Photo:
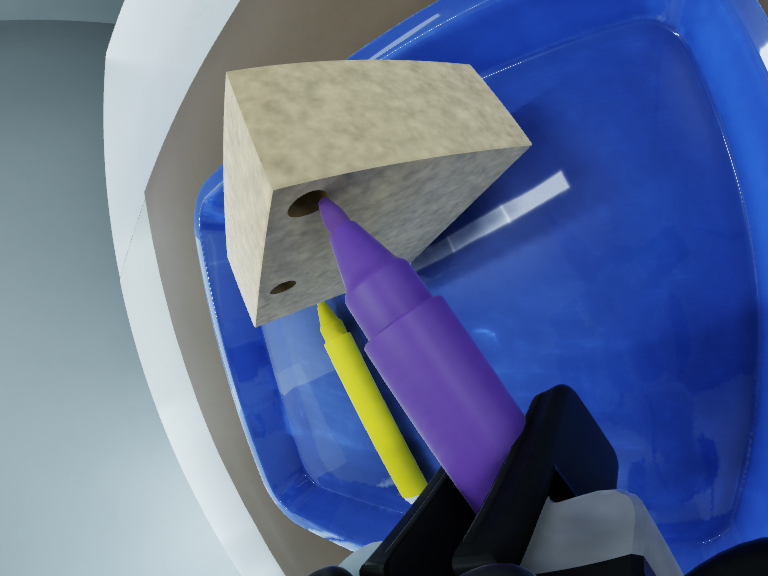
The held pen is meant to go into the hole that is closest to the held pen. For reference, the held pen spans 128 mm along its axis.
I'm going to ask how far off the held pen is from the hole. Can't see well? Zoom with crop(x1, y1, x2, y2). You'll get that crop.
crop(240, 140, 420, 320)
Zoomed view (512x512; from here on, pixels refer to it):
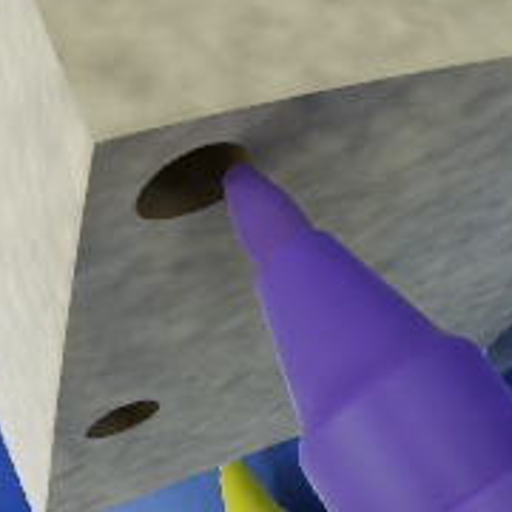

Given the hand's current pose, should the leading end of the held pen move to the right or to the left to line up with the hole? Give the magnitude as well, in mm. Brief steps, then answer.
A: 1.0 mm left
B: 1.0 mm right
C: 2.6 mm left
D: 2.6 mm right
Leading end at [232, 166], hole at [196, 182]
Gap along the axis ≈ 0.2 mm
Pushed straight in, it lands at [231, 164]
Its miss has a component of 39.5 px to the right
Scale that way ≈ 15.2 px/mm
Offset = 39.5 / 15.2 = 2.6 mm
=> C

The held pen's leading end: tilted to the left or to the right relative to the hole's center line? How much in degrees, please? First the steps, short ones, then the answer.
Leading end at [232, 166]
20 mm back along its center line: [397, 410]
If it were straight, that would be at [364, 436]
The difference has a component of 39.4 px to the right
At about 16.74 px/mm, that's 39.4 / 16.74 = 2.4 mm
Its tail end leans asin(2.4 / 20) = 7° that way, so its leading end points to the left
=> 7° left

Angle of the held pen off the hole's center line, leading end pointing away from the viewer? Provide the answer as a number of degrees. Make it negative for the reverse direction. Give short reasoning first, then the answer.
If it were straight, the held pen would be seen about 63° from end-on
It's seen about 59° from end-on
Its tail end leans 63 - 59 = 4° toward the viewer, so its leading end points away from the viewer
=> +4
